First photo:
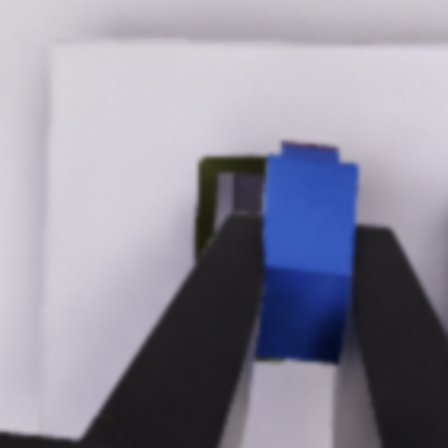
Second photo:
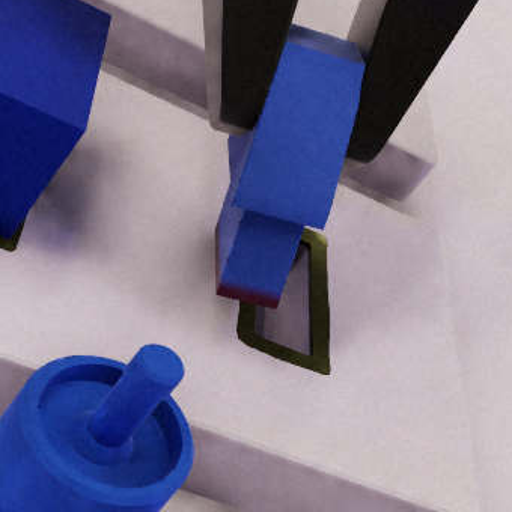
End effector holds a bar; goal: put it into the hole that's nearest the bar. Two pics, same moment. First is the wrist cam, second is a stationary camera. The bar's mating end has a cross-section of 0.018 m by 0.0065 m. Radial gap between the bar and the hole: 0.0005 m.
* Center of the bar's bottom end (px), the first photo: (301, 219)
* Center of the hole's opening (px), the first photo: (243, 256)
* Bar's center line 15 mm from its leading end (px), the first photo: (301, 270)
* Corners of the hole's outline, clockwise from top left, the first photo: (215, 172), (278, 174), (270, 342), (208, 337)
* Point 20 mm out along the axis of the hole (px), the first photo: (197, 267)
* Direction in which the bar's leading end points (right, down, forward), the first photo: [0.11, -0.39, 0.91]
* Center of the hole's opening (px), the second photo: (284, 286)
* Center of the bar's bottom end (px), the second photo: (243, 267)
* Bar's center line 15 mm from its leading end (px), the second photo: (288, 140)
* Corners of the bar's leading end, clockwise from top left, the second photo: (214, 229), (269, 243), (276, 309), (215, 295)
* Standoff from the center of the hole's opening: 4 mm
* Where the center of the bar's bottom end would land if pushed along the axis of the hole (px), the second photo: (224, 291)
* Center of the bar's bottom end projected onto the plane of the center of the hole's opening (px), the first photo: (308, 218)
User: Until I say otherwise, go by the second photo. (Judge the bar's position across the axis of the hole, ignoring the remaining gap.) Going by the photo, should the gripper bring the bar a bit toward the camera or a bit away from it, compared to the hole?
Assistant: A bit away from the camera, 8 mm.
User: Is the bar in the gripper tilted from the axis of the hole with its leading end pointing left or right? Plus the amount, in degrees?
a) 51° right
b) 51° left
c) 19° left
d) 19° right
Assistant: d
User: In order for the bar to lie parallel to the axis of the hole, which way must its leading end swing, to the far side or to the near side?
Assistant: Far side
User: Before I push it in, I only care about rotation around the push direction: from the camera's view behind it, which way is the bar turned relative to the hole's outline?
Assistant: Clockwise
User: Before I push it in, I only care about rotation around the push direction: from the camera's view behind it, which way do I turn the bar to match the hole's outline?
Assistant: Counterclockwise
